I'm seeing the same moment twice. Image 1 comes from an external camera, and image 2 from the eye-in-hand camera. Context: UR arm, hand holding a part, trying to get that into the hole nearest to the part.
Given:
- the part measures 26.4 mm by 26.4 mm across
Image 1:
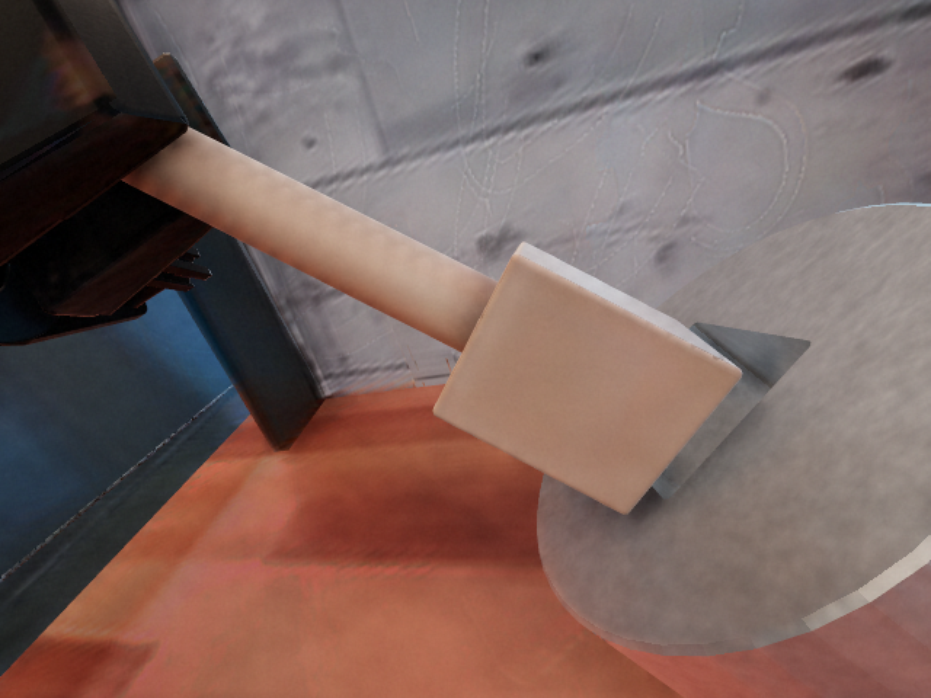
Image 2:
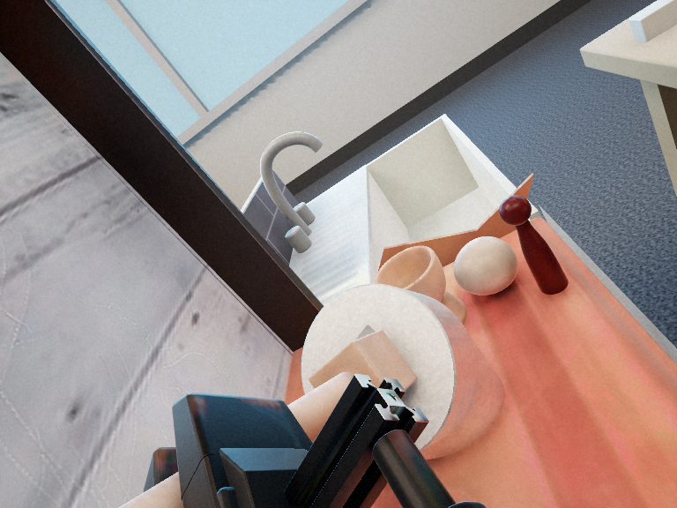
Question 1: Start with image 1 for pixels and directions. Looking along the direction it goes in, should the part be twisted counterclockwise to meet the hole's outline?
Yes.
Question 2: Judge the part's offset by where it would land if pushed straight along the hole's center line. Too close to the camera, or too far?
Too close.
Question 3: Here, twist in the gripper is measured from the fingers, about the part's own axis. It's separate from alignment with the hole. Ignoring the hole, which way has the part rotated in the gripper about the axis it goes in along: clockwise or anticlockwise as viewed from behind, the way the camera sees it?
clockwise
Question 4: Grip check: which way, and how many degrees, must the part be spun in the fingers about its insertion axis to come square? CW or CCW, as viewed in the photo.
CCW 18°
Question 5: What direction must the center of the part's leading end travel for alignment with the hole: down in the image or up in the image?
up
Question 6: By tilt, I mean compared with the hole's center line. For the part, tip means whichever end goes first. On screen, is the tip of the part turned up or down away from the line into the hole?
up
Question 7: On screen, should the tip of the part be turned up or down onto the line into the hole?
down
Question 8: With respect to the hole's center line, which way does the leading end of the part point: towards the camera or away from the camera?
towards
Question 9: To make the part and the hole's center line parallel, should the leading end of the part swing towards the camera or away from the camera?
away
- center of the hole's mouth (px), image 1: [683, 395]
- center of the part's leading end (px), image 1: [656, 409]
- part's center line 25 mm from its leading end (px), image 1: [522, 339]
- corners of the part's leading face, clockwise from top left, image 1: [680, 321], [748, 374], [627, 519], [601, 430]
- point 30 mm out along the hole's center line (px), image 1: [552, 292]
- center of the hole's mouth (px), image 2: [369, 369]
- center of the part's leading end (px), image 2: [378, 369]
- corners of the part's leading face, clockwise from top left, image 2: [341, 361], [382, 328], [419, 378], [375, 410]
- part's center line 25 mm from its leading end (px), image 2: [356, 383]
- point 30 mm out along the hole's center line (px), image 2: [336, 373]
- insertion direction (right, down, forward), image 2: [0.52, 0.18, 0.83]
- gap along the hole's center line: 5.0 mm
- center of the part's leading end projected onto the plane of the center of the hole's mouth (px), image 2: [383, 368]
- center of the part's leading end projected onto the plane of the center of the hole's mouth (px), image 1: [679, 427]
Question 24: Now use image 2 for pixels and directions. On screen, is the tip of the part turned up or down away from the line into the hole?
up
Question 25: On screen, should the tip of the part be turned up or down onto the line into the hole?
down
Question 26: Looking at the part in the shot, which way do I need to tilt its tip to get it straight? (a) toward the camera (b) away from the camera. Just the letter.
a
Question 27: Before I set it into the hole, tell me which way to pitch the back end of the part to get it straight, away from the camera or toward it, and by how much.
Away from the camera by 4°
